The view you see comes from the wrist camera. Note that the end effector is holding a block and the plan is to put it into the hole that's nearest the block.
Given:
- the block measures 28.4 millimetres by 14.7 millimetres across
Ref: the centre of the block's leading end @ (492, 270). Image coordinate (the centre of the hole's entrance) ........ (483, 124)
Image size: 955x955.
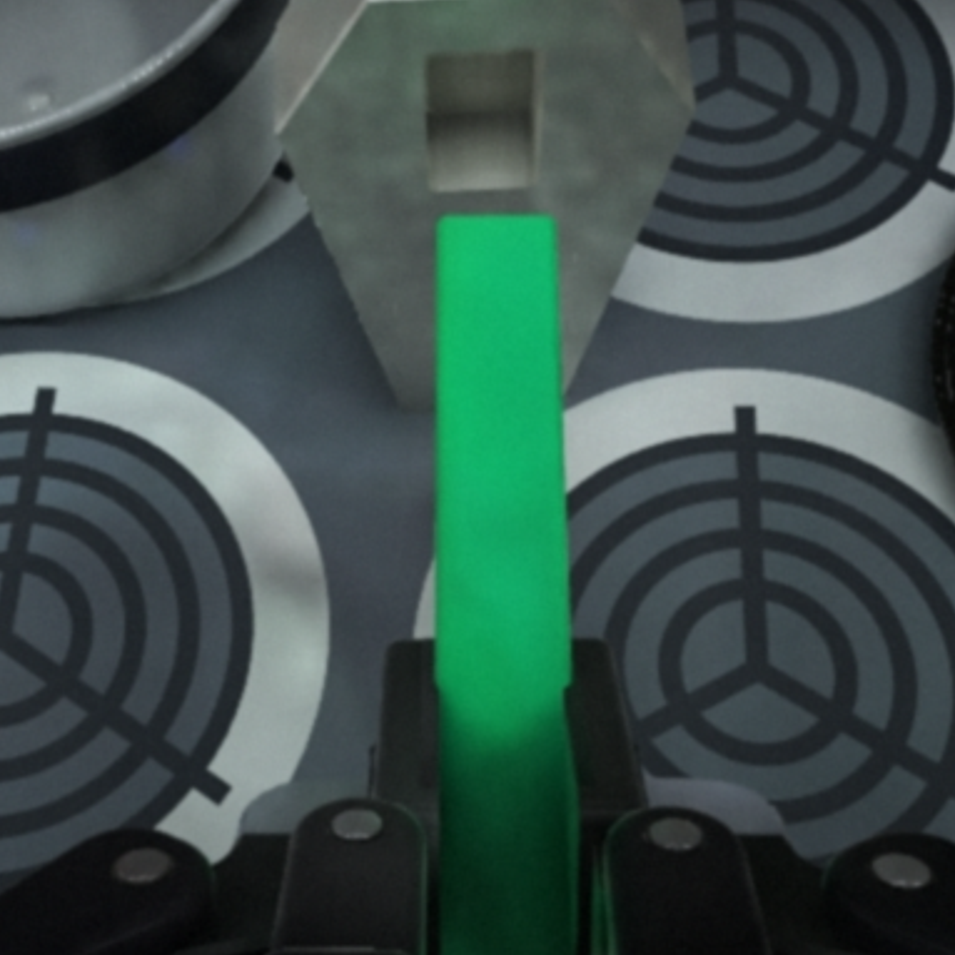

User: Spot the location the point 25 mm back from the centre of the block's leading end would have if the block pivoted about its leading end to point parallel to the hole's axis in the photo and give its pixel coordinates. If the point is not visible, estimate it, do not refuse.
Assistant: (502, 440)

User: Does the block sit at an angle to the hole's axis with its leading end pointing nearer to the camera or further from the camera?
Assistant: nearer

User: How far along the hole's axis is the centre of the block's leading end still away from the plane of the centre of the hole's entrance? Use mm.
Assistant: 23.9 mm

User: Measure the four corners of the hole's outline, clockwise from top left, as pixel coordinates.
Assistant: (422, 53), (546, 46), (537, 186), (428, 192)

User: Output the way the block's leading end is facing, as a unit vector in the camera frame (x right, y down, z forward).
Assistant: [0.02, -0.92, 0.39]

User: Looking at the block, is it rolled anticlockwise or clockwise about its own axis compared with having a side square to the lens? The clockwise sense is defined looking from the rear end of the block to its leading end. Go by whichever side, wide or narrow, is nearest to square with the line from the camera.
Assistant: clockwise

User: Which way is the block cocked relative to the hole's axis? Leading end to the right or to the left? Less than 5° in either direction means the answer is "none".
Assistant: none

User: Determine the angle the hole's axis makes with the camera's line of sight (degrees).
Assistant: 51°

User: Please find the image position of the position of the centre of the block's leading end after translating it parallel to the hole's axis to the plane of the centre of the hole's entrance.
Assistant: (483, 125)
